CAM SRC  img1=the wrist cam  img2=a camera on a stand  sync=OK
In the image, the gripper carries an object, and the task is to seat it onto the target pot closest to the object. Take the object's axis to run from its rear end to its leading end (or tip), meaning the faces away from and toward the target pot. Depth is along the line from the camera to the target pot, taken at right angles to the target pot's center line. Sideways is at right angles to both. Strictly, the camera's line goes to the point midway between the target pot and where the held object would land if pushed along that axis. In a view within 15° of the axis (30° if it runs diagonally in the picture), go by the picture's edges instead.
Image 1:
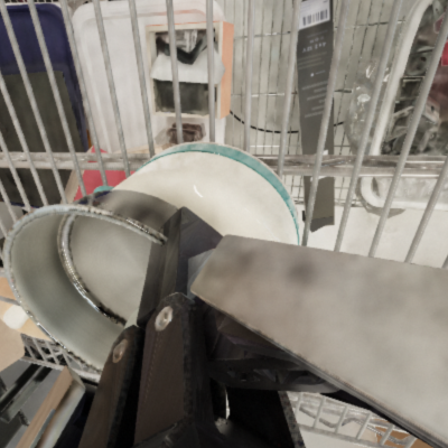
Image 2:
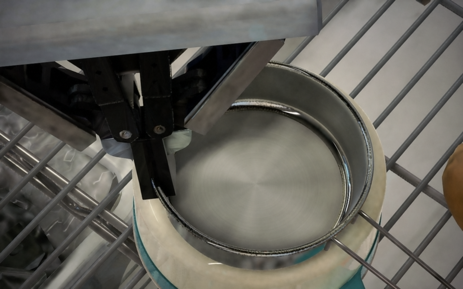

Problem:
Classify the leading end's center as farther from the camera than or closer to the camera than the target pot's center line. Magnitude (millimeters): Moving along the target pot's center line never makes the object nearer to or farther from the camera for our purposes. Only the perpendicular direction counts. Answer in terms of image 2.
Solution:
20.9 mm closer
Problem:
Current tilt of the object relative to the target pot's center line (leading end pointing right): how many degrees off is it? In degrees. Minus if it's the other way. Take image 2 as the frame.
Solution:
-3
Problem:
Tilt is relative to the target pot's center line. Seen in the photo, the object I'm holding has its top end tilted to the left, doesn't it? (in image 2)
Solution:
No
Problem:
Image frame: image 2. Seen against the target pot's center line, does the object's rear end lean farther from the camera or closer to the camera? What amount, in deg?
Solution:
1 degree farther
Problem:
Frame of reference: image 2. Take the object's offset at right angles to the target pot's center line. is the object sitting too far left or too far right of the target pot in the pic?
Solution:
too far left
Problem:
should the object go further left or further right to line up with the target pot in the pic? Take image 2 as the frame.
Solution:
further right
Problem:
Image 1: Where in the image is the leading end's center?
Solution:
(145, 274)
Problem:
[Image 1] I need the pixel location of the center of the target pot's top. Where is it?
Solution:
(180, 287)
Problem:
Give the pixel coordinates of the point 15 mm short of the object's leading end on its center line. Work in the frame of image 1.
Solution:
(130, 296)
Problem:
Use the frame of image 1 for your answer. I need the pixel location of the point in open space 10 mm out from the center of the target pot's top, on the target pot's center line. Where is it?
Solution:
(173, 299)
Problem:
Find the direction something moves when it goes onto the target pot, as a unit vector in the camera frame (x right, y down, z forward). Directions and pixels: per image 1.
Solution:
[0.27, -0.52, 0.81]
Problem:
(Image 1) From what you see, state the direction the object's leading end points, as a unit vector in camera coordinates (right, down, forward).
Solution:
[0.30, -0.56, 0.78]
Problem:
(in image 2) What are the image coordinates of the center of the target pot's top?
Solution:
(260, 160)
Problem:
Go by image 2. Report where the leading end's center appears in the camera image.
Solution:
(255, 185)
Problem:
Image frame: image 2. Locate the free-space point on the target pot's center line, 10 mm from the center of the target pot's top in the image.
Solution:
(260, 149)
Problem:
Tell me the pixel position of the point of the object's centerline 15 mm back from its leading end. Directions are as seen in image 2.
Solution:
(258, 169)
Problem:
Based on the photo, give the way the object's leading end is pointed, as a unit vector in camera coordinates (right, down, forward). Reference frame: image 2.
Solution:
[-0.07, 0.51, 0.86]
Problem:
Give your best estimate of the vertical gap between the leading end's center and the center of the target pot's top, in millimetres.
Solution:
14.0
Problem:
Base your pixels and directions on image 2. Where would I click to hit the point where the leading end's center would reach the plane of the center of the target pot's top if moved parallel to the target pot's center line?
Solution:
(254, 199)
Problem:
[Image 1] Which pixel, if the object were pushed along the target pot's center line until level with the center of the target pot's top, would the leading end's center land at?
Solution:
(156, 257)
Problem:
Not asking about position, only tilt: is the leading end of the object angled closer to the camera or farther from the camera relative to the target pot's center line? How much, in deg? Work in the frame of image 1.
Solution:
3 degrees closer
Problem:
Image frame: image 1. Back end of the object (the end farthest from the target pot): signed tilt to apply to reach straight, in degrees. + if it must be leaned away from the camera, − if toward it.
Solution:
-3°
